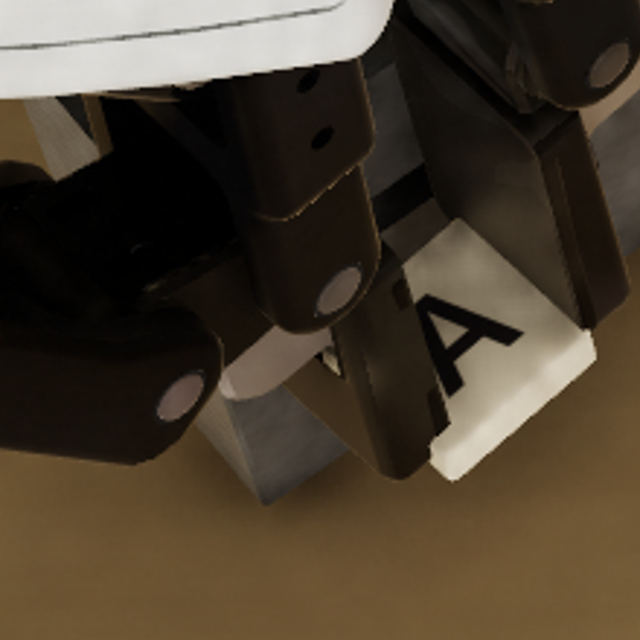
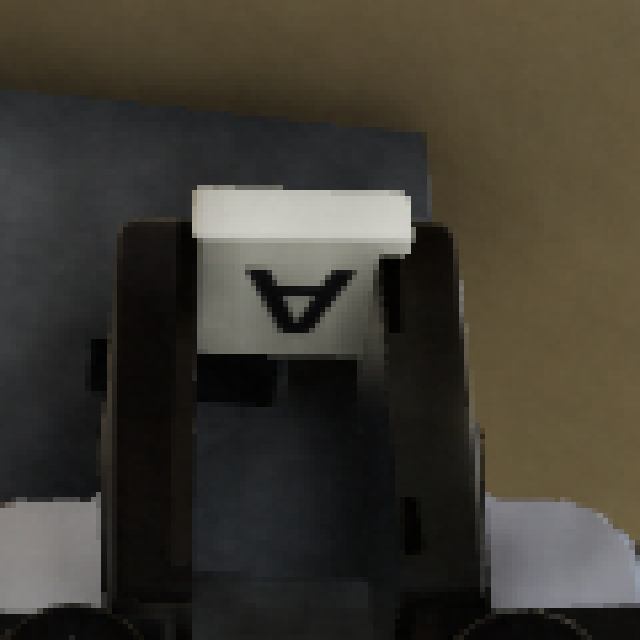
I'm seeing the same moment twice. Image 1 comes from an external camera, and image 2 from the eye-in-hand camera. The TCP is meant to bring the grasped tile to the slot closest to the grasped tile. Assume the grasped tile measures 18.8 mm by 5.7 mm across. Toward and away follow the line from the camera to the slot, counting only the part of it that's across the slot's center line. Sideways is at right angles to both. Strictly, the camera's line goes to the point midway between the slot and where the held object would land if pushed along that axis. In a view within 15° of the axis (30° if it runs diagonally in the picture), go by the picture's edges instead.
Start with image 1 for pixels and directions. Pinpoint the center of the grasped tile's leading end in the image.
(391, 289)

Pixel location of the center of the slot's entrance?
(425, 181)

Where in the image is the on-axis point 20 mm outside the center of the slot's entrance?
(546, 320)

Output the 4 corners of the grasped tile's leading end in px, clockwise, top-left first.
(313, 337), (460, 211), (468, 242), (323, 366)

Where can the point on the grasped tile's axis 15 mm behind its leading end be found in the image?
(496, 384)

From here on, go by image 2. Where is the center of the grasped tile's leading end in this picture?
(291, 334)

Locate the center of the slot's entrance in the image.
(187, 373)

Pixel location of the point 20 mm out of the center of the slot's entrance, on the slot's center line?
(212, 252)

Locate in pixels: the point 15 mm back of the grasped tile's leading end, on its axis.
(300, 238)

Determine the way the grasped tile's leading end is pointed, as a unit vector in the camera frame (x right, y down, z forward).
[-0.11, 0.70, 0.71]

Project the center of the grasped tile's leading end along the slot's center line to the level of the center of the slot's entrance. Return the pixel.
(279, 373)

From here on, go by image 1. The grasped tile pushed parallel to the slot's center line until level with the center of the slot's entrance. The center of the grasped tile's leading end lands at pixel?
(349, 240)

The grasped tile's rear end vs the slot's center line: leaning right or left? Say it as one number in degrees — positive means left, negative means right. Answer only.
-6

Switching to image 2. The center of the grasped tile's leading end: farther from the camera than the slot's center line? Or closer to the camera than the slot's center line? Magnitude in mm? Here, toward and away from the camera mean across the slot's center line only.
Farther, 2.7 mm

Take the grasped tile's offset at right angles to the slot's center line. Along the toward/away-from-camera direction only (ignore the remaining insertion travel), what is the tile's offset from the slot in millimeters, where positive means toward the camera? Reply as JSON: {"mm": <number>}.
{"mm": -2.7}
